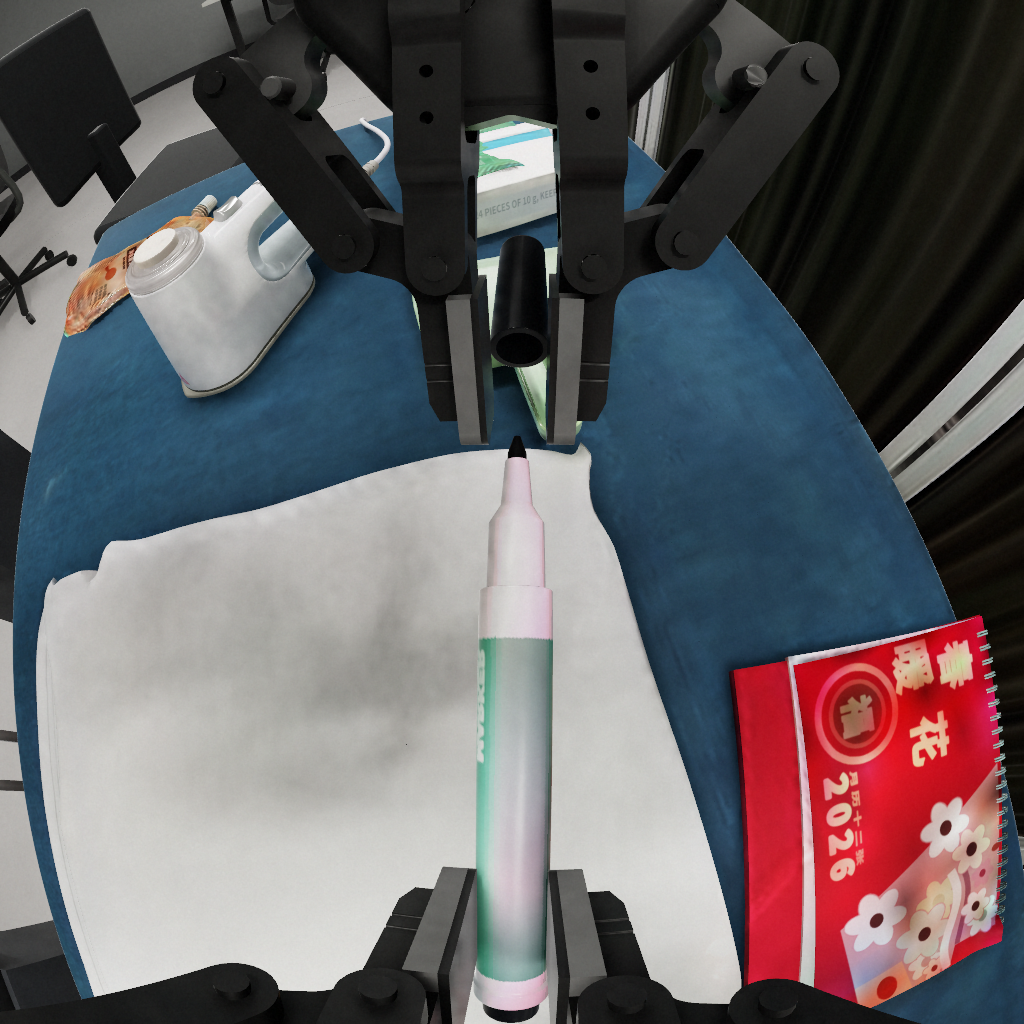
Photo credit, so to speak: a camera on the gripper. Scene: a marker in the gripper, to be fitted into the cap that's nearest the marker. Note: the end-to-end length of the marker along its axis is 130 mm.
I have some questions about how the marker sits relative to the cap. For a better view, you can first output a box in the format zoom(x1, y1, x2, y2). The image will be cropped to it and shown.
zoom(360, 250, 750, 640)
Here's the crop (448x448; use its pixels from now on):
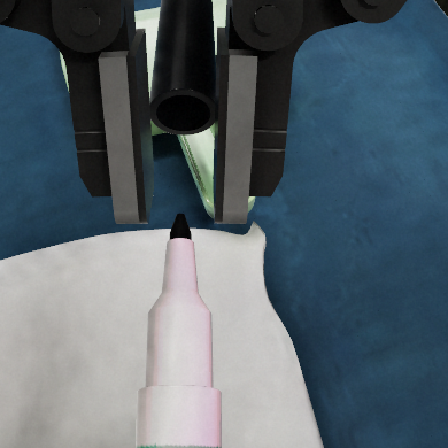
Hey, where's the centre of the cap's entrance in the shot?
(183, 113)
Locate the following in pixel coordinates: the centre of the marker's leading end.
(180, 214)
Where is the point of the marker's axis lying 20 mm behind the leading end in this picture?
(179, 314)
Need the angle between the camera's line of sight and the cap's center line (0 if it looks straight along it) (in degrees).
47.7
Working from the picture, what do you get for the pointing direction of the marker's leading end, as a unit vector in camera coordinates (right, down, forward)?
[0.01, -0.95, 0.30]
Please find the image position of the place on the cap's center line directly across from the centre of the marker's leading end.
(179, 228)
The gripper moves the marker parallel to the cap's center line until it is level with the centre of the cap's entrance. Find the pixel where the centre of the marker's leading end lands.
(184, 98)
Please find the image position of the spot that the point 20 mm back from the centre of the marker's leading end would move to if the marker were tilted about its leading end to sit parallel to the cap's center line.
(177, 310)
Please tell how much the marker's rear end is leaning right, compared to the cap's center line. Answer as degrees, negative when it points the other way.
+1.2
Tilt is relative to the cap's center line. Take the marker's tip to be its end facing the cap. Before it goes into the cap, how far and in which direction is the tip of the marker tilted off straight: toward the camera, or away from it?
6.9° toward the camera
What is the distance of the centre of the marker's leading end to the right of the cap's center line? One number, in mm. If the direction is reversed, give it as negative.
0
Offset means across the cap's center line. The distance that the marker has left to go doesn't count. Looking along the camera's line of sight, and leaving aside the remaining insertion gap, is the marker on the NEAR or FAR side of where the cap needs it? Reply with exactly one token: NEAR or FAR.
NEAR
